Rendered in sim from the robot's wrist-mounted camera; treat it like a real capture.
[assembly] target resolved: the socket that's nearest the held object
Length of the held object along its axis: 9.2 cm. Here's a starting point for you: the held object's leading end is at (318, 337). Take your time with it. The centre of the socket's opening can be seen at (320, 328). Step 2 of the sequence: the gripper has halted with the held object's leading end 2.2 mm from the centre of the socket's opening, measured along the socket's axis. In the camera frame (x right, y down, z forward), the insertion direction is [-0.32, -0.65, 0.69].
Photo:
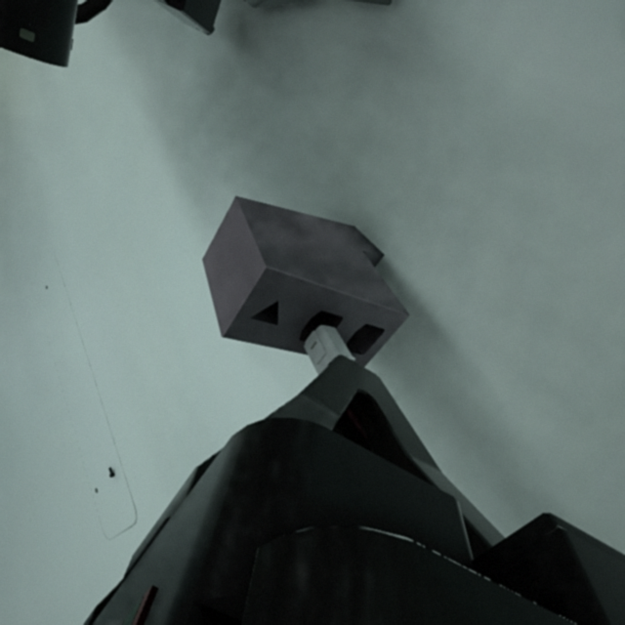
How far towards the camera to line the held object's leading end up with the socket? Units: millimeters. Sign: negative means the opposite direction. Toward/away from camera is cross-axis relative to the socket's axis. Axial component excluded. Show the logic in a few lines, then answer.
Leading end at (318, 337), socket at (320, 328)
Gap along the axis ≈ 2.2 mm
Pushed straight in, it lands at (316, 333)
Its miss has a component of 2.7 px further from the camera
Scale that way ≈ 1.99 px/mm
Offset = 2.7 / 1.99 = 1.4 mm
=> 1.4
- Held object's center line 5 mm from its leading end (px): (324, 348)
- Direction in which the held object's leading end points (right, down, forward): [-0.38, -0.66, 0.65]
